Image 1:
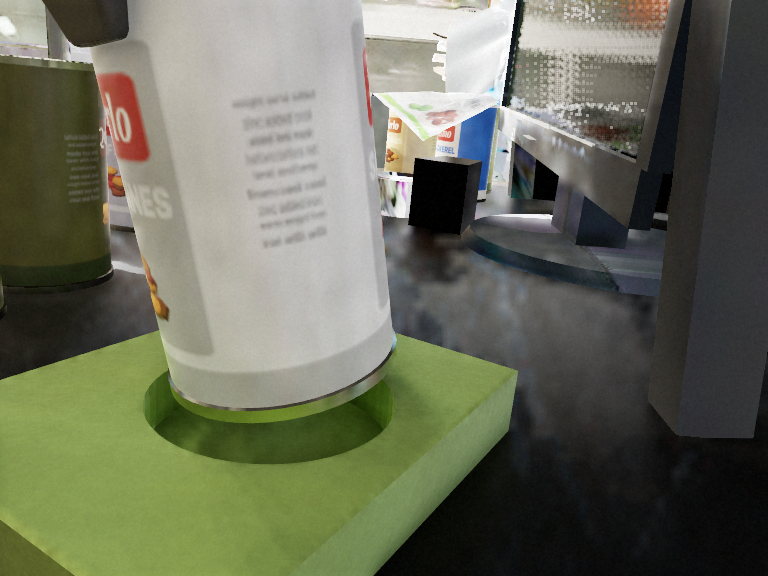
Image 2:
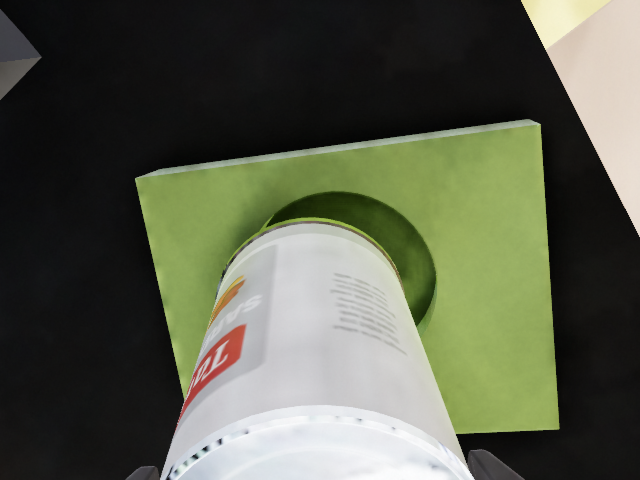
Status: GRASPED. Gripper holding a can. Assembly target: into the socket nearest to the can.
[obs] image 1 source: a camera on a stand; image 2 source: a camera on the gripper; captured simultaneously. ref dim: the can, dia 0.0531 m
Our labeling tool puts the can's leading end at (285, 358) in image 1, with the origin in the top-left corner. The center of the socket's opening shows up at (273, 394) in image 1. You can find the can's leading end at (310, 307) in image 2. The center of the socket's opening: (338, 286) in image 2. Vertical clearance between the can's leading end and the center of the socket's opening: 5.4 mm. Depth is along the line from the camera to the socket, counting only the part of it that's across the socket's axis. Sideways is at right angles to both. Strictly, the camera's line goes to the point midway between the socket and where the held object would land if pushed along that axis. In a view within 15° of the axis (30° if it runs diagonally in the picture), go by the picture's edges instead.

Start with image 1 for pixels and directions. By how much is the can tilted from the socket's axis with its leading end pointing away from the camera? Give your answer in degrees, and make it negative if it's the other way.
4
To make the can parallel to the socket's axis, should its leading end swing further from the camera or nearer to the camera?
Nearer
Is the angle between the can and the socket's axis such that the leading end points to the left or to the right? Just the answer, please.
Right
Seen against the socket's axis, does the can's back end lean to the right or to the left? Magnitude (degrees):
Left, 11 degrees
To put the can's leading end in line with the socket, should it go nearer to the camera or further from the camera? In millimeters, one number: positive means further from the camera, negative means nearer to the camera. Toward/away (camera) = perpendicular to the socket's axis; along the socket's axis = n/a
-8.3
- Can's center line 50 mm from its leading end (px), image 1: (250, 146)
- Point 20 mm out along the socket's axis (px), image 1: (276, 312)
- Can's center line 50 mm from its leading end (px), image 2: (313, 413)
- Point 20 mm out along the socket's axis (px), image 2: (328, 312)
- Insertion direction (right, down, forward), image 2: [0.16, -0.26, 0.95]
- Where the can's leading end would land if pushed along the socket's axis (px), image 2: (313, 300)
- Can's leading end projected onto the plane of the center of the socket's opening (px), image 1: (284, 378)
